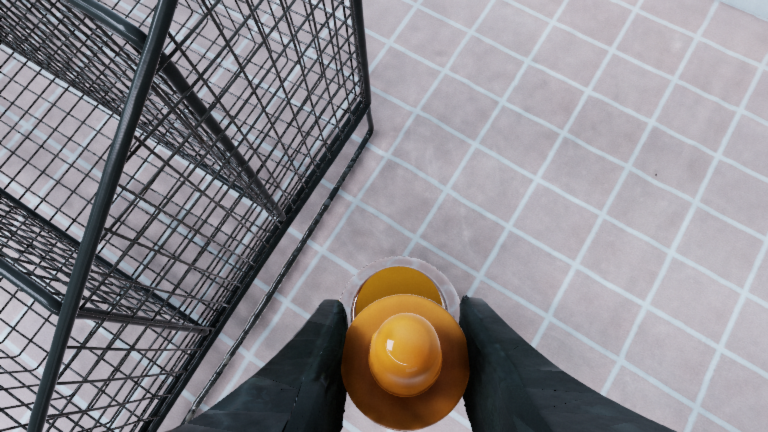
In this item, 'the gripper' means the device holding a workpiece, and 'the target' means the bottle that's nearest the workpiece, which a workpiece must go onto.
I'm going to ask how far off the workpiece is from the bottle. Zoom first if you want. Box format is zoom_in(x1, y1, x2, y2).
zoom_in(270, 182, 520, 432)
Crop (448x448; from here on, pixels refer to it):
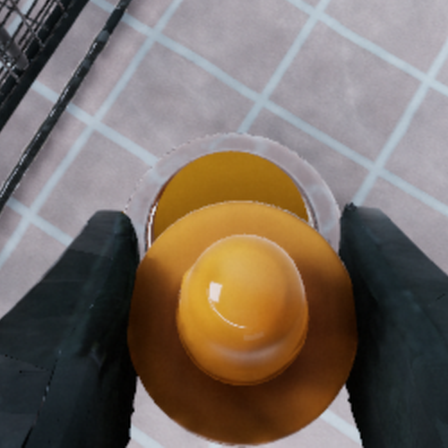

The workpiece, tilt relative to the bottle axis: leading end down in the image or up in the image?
down

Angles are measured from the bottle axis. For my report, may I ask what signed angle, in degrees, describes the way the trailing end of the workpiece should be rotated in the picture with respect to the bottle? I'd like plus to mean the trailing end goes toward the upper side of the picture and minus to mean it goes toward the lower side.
-8°

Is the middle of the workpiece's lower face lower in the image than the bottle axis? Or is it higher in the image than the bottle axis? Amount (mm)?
15.1 mm lower

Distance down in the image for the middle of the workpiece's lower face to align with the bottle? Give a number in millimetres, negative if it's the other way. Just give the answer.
-15.1

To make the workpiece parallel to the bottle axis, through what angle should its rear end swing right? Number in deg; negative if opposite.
0

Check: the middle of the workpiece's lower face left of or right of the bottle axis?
right

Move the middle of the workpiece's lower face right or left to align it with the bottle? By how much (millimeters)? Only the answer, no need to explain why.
1.2 mm left
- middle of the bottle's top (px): (231, 228)
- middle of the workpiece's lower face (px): (240, 328)
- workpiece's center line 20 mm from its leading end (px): (241, 315)
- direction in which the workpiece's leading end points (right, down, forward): [0.03, 0.39, 0.92]

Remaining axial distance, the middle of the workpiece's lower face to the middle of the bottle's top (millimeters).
Unclear from nearly end-on: about 1 to 15 mm. A look from the side would help.
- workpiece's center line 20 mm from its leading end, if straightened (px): (241, 337)
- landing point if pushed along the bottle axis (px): (239, 326)
